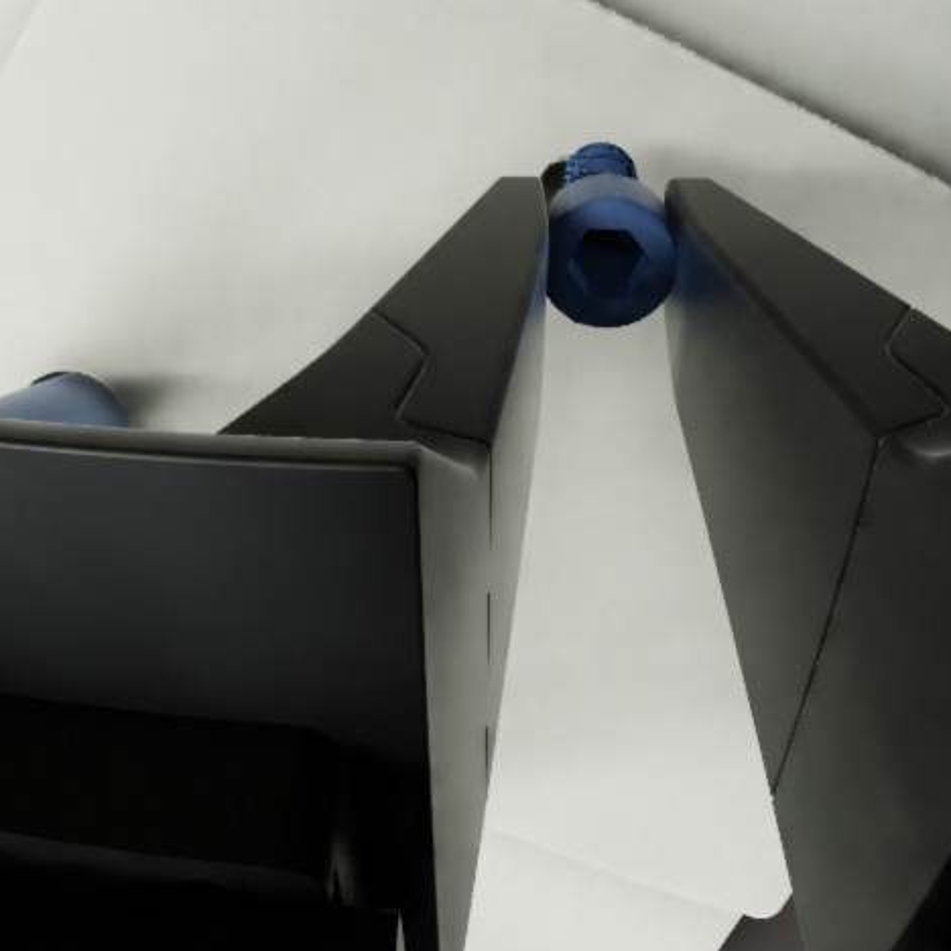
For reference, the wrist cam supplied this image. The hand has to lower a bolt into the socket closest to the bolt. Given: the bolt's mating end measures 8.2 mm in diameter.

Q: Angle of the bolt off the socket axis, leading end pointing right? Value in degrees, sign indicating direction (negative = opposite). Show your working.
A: Leading end at (599, 175)
20 mm back along its center line: (605, 234)
If it were straight, that would be at (622, 166)
The difference has a component of 16.4 px left
At about 10.31 px/mm, that's 16.4 / 10.31 = 1.6 mm
Its rear end leans asin(1.6 / 20) = 5° that way, so its leading end points right
=> 5
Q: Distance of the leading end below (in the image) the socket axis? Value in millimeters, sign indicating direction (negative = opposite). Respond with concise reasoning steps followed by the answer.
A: Leading end at (599, 175), socket at (575, 190)
Gap along the axis ≈ 14.7 mm
Pushed straight in, it lands at (586, 180)
Its miss has a component of 9.6 px up in the image
Scale that way ≈ 7.95 px/mm
Offset = 9.6 / 7.95 = 1.2 mm
=> -1.2
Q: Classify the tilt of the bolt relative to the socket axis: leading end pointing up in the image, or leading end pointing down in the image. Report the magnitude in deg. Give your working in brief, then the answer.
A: Leading end at (599, 175)
20 mm back along its center line: (605, 234)
If it were straight, that would be at (622, 166)
The difference has a component of 67.8 px down in the image
At about 10.39 px/mm, that's 67.8 / 10.39 = 6.5 mm
Its rear end leans asin(6.5 / 20) = 19° that way, so its leading end points up in the image
=> 19° up
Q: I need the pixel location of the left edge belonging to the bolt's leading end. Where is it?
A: (563, 174)
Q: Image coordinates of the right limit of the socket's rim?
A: (610, 190)
